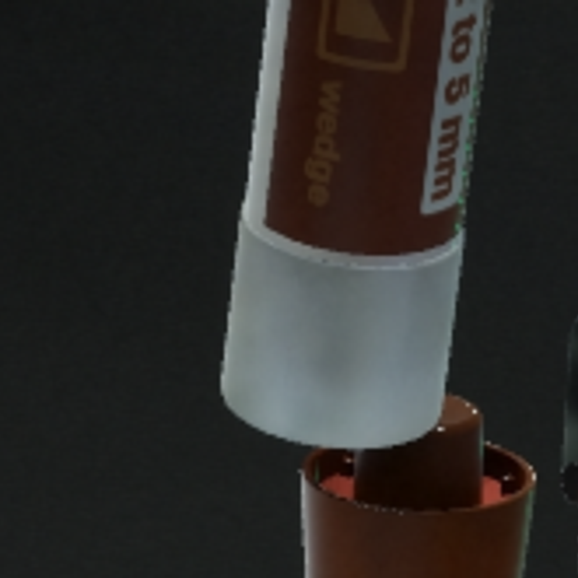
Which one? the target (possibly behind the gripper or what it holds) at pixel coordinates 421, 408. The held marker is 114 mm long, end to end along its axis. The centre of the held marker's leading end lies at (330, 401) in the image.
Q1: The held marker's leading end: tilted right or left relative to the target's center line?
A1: Left
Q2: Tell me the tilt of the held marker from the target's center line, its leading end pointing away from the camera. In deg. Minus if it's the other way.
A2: 6
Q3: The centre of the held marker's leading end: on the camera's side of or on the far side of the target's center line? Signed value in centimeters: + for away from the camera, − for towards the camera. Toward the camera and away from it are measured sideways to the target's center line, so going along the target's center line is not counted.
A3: -0.25
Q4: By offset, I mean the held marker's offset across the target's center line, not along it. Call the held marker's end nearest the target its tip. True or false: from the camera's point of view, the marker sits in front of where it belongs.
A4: True
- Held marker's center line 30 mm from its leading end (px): (373, 57)
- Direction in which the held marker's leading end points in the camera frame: [-0.10, 0.89, 0.45]
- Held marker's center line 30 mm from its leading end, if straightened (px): (346, 42)
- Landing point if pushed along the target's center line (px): (330, 415)
